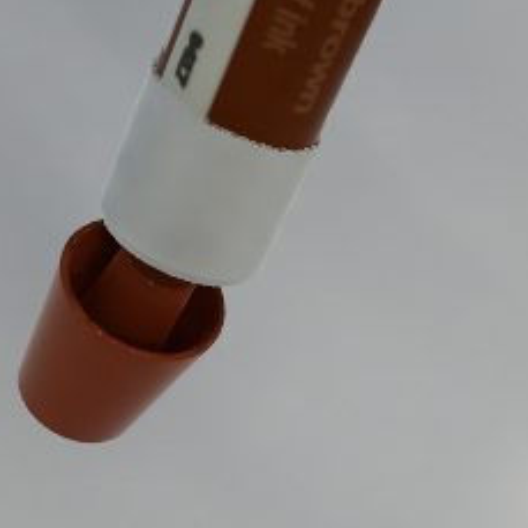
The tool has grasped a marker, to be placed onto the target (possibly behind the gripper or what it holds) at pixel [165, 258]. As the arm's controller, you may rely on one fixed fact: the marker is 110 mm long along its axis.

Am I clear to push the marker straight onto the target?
Not yet. Swing the marker's upper end 9 degrees right and 18 degrees towards the camera, pivoting on its bottom. Then guide it straight on.
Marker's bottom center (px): (180, 238)
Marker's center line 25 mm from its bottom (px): (270, 26)
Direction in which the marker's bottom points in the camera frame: [-0.48, 0.73, 0.50]
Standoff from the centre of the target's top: 3.8 mm
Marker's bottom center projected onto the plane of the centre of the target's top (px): (167, 259)
